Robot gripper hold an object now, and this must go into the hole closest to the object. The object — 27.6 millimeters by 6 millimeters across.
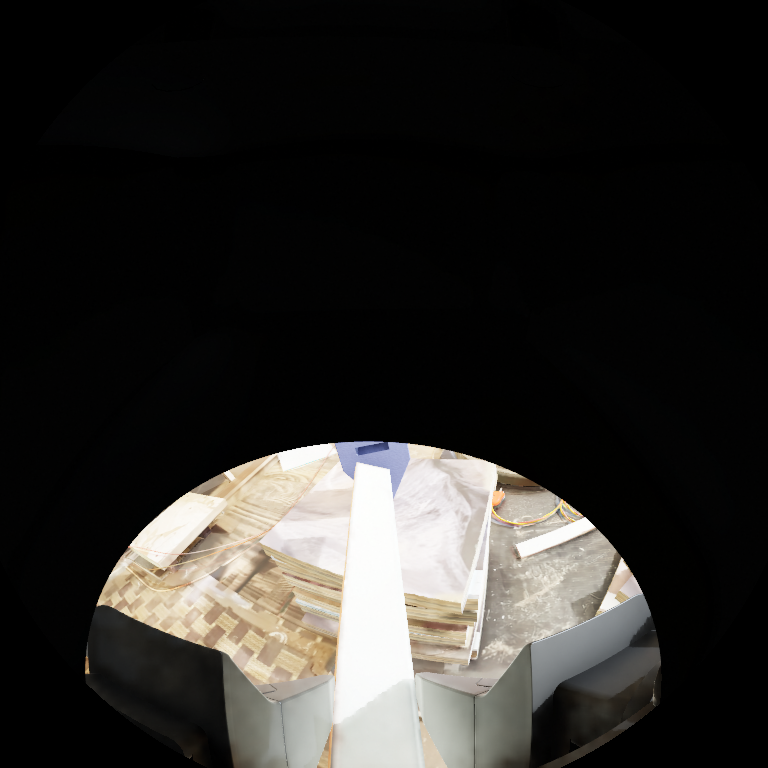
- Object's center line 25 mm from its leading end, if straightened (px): [372, 486]
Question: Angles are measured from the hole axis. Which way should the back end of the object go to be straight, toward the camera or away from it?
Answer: Away from the camera, by 4°.
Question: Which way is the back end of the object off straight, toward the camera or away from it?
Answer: Toward the camera, by 4°.
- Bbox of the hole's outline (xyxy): [354, 441, 389, 455]
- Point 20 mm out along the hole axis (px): [372, 460]
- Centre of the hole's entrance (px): [372, 448]
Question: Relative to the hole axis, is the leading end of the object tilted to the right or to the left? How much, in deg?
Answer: 0 degrees
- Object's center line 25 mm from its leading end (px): [372, 484]
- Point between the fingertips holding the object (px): [370, 689]
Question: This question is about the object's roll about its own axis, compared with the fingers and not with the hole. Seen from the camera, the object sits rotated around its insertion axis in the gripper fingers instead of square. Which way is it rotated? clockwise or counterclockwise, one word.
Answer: clockwise
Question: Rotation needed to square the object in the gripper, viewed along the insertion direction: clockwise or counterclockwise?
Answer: Counterclockwise
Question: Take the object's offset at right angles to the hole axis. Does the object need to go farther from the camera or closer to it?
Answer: Closer to the camera, by 4.1 mm.
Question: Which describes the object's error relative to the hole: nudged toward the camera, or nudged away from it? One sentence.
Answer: It's nudged away from the camera.
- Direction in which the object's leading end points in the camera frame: [-0.04, -0.20, 0.98]
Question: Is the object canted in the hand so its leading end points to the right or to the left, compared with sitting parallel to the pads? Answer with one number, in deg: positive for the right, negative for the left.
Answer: 1
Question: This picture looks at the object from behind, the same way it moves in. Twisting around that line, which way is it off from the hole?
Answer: Clockwise.
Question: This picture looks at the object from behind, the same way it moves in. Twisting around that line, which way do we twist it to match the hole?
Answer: Counterclockwise.
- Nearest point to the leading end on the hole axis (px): [372, 464]
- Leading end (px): [372, 468]
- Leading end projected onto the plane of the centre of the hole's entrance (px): [372, 452]
